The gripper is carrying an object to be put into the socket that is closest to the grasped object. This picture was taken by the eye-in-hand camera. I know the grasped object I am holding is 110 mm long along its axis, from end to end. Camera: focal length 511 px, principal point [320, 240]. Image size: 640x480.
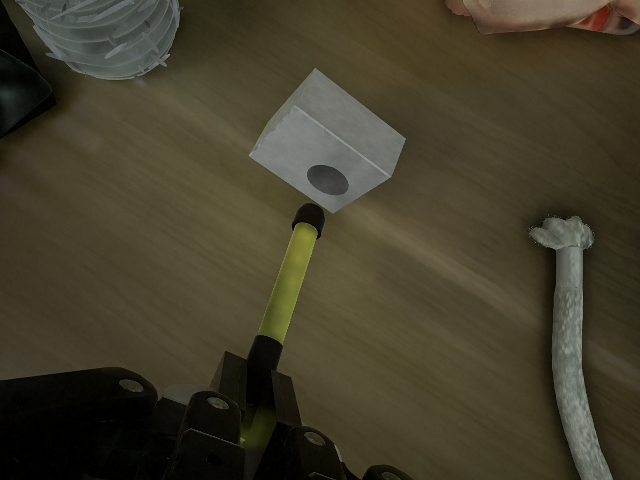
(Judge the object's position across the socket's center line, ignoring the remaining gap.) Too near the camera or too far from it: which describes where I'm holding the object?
Too near the camera.
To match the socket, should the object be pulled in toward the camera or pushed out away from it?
Pushed out
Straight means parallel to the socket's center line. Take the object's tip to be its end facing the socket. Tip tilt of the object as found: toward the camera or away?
As found, the tip is tilted 4° away from the camera.
